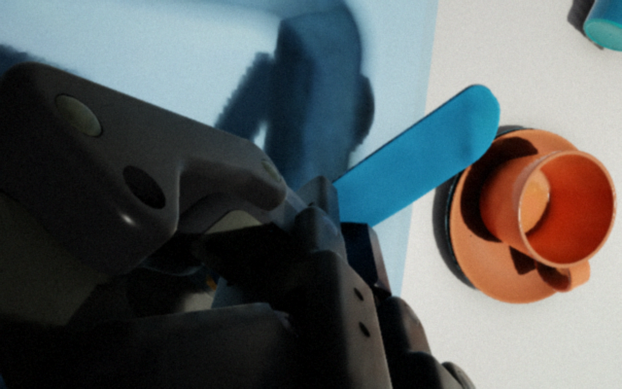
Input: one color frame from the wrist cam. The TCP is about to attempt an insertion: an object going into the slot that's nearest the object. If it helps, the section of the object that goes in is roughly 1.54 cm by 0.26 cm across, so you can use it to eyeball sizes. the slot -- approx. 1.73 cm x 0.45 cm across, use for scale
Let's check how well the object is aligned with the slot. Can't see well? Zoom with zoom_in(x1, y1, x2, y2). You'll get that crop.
zoom_in(150, 220, 270, 340)
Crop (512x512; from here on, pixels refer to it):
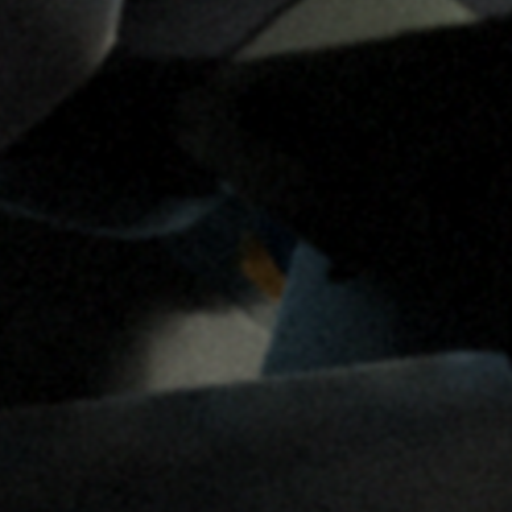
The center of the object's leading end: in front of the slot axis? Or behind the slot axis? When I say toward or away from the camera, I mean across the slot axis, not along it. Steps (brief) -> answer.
Leading end at (298, 280), slot at (330, 319)
Gap along the axis ≈ 1.7 mm
Pushed straight in, it lands at (284, 292)
Its miss has a component of 17.6 px toward the viewer
Scale that way ≈ 7.59 px/mm
Offset = 17.6 / 7.59 = 2.3 mm
=> In front
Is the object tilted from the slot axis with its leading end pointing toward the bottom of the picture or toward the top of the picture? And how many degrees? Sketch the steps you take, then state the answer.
Leading end at (298, 280)
10 mm back along its center line: (385, 223)
If it were straight, that would be at (382, 210)
The difference has a component of 12.2 px toward the bottom of the picture
At about 13.1 px/mm, that's 12.2 / 13.1 = 0.9 mm
Its rear end leans asin(0.9 / 10) = 5° that way, so its leading end points toward the top of the picture
=> 5 degrees up
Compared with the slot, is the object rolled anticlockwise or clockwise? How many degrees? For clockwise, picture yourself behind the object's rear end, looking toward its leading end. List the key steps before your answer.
Across its leading end, its midline runs from (252, 227) to (344, 333)
Matched to the slot, that would run from (247, 234) to (348, 325)
So it's rolled about 10° clockwise
=> 10 degrees clockwise
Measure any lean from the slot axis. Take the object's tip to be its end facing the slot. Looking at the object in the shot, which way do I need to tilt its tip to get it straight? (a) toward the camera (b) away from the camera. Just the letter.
a
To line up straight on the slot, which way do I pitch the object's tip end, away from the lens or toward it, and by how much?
Toward the lens, 4°
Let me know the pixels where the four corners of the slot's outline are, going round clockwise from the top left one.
(255, 235), (416, 367), (405, 403), (240, 269)
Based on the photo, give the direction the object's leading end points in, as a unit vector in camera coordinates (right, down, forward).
[-0.74, 0.51, 0.44]
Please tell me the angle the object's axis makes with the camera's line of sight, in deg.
51
